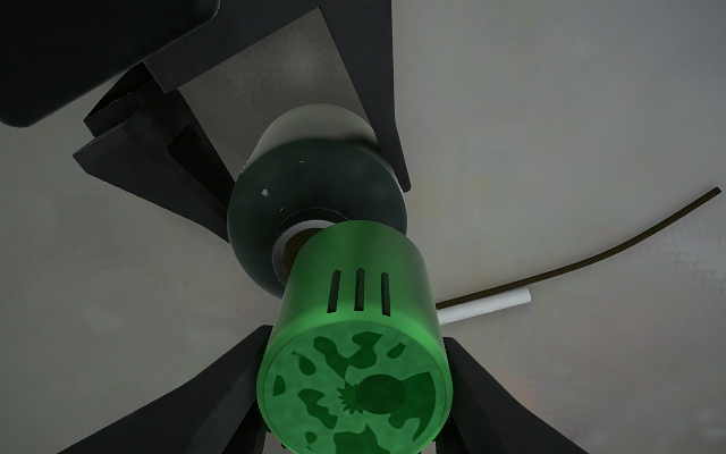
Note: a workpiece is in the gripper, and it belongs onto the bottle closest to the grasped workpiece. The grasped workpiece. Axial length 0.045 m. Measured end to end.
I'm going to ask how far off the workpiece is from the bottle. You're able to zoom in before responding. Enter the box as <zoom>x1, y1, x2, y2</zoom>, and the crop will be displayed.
<zoom>230, 130, 490, 390</zoom>
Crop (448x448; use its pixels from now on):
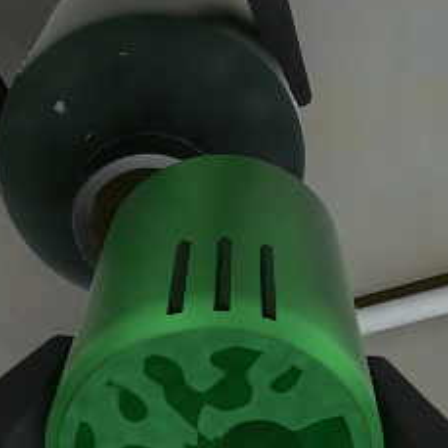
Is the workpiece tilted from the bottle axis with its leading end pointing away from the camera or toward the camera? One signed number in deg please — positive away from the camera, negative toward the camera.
0
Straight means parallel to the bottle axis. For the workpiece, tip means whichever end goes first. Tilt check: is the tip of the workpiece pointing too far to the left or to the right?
right
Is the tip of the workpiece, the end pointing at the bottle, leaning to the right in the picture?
Yes
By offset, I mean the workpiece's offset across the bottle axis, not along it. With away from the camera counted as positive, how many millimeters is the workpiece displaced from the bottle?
0.8 mm
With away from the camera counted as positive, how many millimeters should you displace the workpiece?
-0.8 mm
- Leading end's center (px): (223, 263)
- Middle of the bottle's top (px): (148, 227)
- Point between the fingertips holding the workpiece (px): (217, 383)
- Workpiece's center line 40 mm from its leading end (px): (215, 432)
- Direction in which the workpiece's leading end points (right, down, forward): [0.02, -0.37, 0.93]
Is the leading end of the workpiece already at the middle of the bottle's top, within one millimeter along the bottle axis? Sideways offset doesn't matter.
No
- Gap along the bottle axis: 12.3 mm
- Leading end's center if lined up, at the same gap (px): (147, 262)
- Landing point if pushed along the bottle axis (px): (219, 228)
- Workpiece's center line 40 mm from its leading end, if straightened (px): (243, 432)
